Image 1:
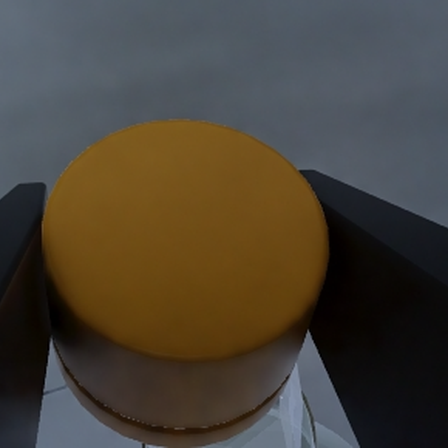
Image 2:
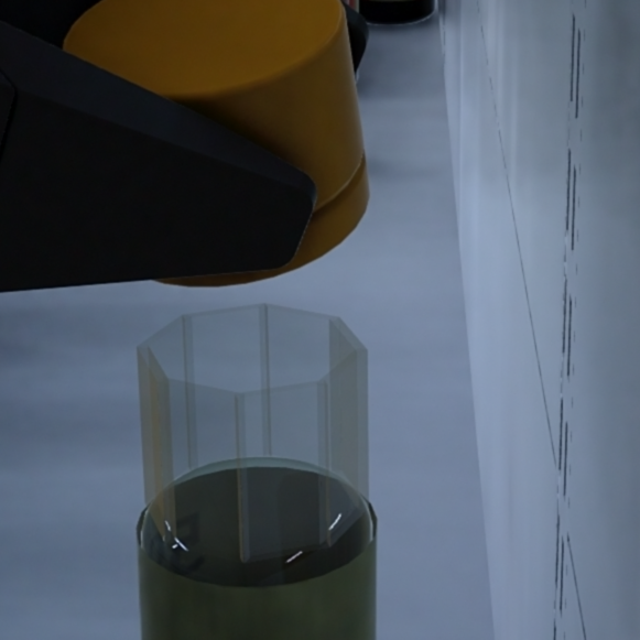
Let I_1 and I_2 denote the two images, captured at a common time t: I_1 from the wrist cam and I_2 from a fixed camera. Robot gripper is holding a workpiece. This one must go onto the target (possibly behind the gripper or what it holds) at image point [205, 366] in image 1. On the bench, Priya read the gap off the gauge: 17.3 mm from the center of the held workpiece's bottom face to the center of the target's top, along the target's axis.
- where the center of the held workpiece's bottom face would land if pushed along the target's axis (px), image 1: [193, 381]
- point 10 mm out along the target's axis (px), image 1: [194, 335]
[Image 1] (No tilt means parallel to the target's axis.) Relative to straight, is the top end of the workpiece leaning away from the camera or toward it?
It leans 6 degrees toward the camera.
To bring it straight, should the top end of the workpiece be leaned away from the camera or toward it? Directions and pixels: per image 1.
Lean it 6 degrees away from the camera.
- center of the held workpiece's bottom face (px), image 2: [233, 210]
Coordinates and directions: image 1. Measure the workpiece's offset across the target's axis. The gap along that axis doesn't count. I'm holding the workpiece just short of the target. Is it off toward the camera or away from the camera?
It's off toward the camera.
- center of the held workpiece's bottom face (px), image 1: [172, 325]
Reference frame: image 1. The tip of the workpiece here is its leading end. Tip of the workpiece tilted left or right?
Left
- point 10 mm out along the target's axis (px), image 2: [248, 273]
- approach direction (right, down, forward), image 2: [0.00, 0.94, 0.35]
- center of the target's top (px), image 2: [250, 348]
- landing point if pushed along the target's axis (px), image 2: [237, 340]
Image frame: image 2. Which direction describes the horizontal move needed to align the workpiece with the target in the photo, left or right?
Right
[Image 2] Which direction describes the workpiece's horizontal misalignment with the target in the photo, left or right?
Left
